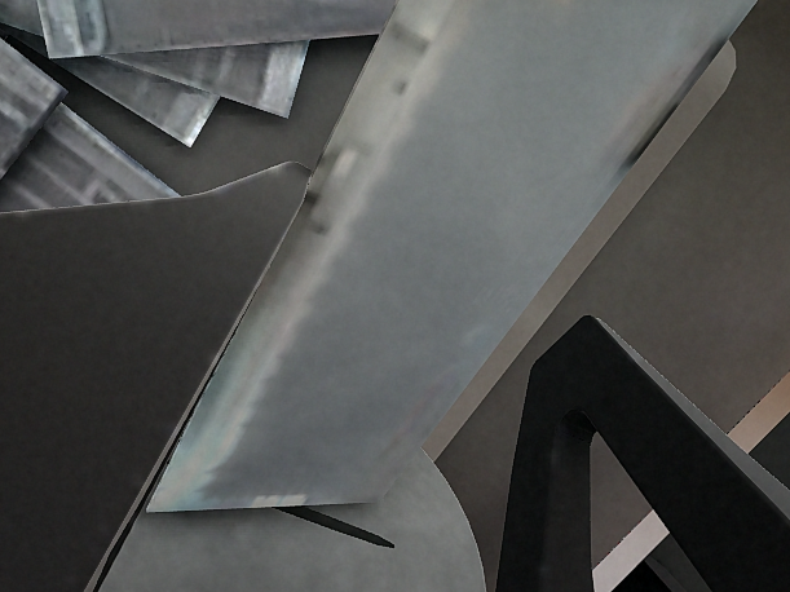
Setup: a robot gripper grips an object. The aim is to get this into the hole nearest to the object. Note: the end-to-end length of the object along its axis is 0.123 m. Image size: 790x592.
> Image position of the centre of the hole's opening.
[286, 506]
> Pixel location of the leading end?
[276, 505]
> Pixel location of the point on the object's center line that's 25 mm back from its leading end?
[333, 415]
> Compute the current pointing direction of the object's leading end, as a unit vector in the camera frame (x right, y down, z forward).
[-0.48, 0.75, 0.45]
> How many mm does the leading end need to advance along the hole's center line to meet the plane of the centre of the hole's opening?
3.1 mm
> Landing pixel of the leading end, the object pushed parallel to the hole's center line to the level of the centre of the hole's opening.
[270, 515]
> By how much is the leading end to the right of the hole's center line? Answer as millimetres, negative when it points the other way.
-1.7
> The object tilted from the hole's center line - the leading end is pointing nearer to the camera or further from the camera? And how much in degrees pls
0°
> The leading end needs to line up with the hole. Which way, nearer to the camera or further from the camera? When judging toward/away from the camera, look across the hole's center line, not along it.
Further
